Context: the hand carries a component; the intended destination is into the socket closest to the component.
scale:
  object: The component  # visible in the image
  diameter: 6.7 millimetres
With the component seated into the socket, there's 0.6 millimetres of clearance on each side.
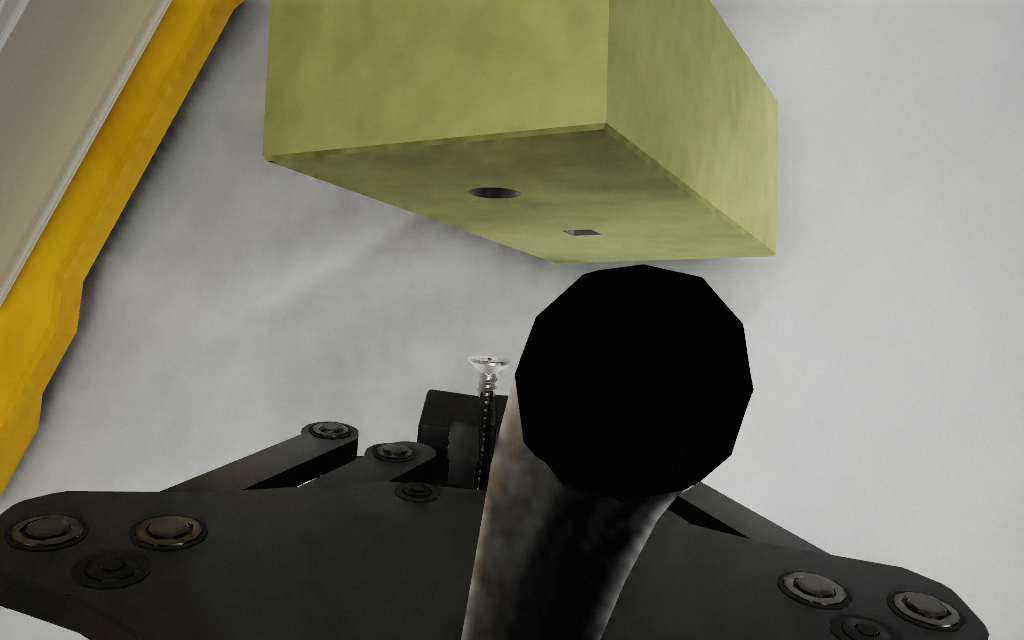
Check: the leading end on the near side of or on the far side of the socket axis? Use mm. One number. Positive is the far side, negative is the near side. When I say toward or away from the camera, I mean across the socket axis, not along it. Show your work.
Leading end at [489, 359], socket at [494, 193]
Gap along the axis ≈ 27.0 mm
Pushed straight in, it lands at [495, 190]
Its miss has a component of 2.8 px to the near side
Scale that way ≈ 1.3 px/mm
Offset = 2.8 / 1.3 = 2.2 mm
=> -2.2
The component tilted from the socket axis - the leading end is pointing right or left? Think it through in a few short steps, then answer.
Leading end at [489, 359]
10 mm back along its center line: [483, 421]
If it were straight, that would be at [487, 422]
The difference has a component of 4.1 px left
At about 6.34 px/mm, that's 4.1 / 6.34 = 0.6 mm
Its tail end leans asin(0.6 / 10) = 3° that way, so its leading end points right
=> Right
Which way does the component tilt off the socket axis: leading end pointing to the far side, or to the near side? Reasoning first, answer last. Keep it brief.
If it were straight, the component would be seen about 88° from end-on
It's seen about 97° from end-on
Its tail end leans 97 - 88 = 9° to the far side, so its leading end points to the near side
=> Near side
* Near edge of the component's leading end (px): [489, 361]
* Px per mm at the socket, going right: 6.2
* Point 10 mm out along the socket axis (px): [492, 254]
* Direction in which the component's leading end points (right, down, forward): [0.10, -0.99, -0.09]
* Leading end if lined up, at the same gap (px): [488, 359]
